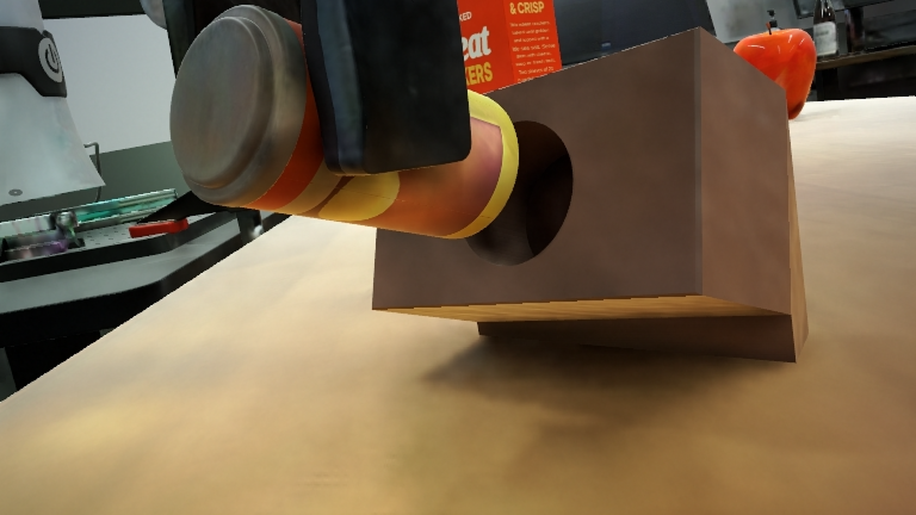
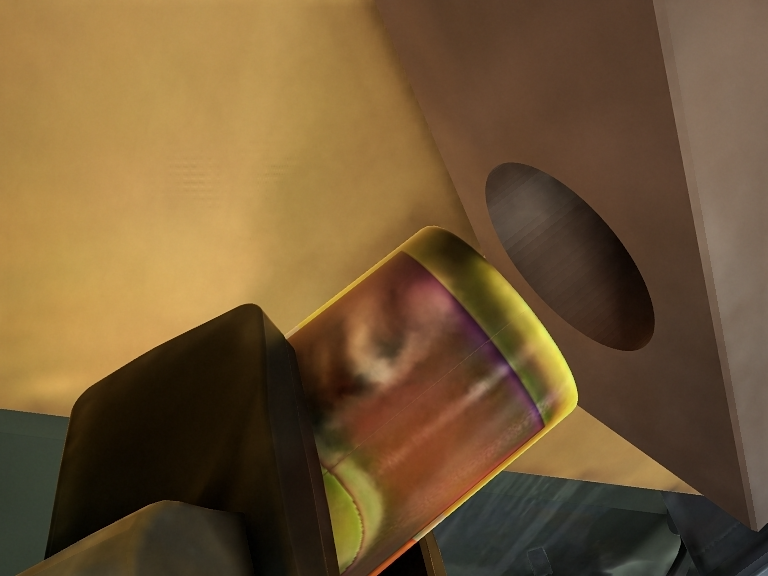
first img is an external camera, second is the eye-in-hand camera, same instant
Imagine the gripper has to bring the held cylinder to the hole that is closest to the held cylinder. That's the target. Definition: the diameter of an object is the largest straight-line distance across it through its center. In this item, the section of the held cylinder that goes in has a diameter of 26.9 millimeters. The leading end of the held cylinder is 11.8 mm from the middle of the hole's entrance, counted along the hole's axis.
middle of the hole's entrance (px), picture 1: (511, 193)
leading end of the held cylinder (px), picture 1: (462, 167)
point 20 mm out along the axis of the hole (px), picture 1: (436, 170)
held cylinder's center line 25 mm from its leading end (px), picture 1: (358, 139)
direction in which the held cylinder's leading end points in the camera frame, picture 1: [0.66, 0.08, 0.75]
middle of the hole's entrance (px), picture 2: (562, 259)
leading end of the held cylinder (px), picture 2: (499, 314)
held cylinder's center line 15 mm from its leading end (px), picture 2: (398, 395)
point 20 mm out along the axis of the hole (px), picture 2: (439, 358)
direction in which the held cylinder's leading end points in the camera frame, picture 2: [0.78, -0.61, 0.11]
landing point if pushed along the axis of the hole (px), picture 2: (573, 255)
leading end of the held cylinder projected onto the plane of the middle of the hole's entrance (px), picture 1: (504, 180)

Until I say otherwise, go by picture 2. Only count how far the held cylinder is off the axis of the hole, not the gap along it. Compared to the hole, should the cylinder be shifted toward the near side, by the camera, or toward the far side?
Toward the far side, 3.4 mm.

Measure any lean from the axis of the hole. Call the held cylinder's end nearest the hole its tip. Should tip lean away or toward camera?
away

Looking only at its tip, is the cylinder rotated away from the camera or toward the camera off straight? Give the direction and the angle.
Toward the camera, 5°

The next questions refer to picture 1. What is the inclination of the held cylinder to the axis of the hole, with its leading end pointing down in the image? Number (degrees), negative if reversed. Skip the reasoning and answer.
-2

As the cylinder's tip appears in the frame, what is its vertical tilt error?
Tip tilted up
